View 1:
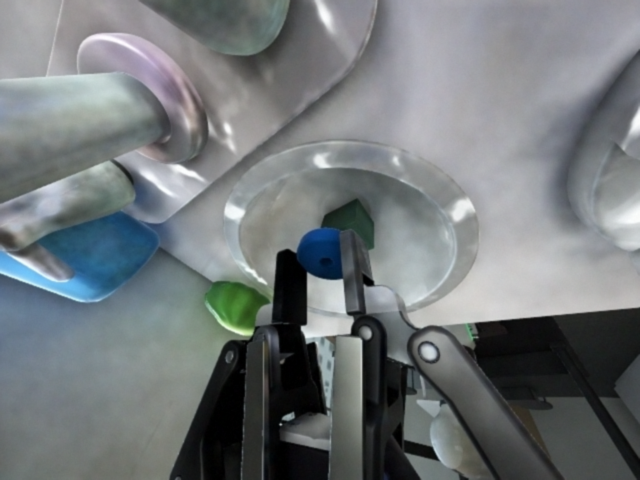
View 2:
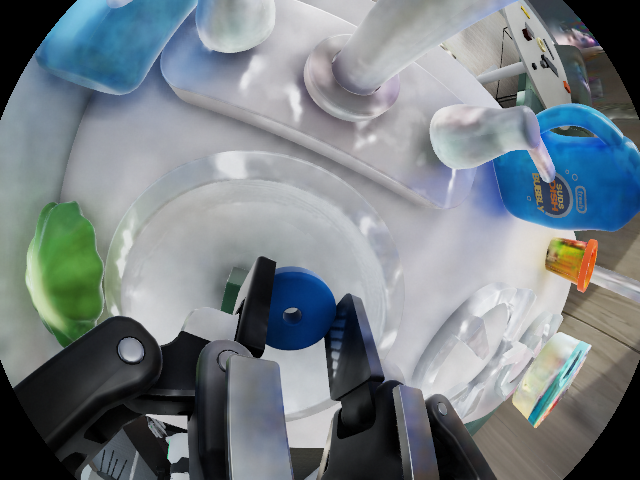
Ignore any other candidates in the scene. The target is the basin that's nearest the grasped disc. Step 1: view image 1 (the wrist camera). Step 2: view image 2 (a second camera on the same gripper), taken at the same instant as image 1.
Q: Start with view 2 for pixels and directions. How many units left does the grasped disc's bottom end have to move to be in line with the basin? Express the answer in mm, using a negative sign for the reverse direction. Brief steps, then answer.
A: Leading end at [289, 304], basin at [252, 332]
Gap along the axis ≈ 9.5 mm
Pushed straight in, it lands at [287, 295]
Its miss has a component of 38.2 px right
Scale that way ≈ 2.11 px/mm
Offset = 38.2 / 2.11 = 18.1 mm
So: 18.1
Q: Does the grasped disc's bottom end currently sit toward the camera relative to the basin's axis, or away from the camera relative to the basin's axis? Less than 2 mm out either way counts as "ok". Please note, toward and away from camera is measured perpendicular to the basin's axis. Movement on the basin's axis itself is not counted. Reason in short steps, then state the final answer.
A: View 2: leading end at [289, 304], basin at [252, 332]
View 1: leading end at [329, 249], basin at [338, 265]
Let g be the gap along the axis, d the offset away from view 2's camera, and s the offset to the right in view 2
s ≈ 18.1 mm
In view 2 it looks -12.4 mm out along the axis: 0.57 g + 0.82 d - 0.11 s = -12.4
In view 1 it looks -6.4 mm across the axis (right is positive): 0.84 d + 0.54 s = -6.4
Solving: g = 9.4 mm, d = -19.3 mm
So: toward
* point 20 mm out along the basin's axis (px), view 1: [335, 290]
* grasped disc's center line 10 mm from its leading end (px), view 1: [326, 262]
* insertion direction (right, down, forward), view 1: [0.16, -0.69, 0.71]
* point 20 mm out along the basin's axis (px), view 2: [251, 358]
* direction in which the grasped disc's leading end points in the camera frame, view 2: [-0.21, -0.20, 0.96]
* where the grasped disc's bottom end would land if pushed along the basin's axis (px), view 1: [331, 238]
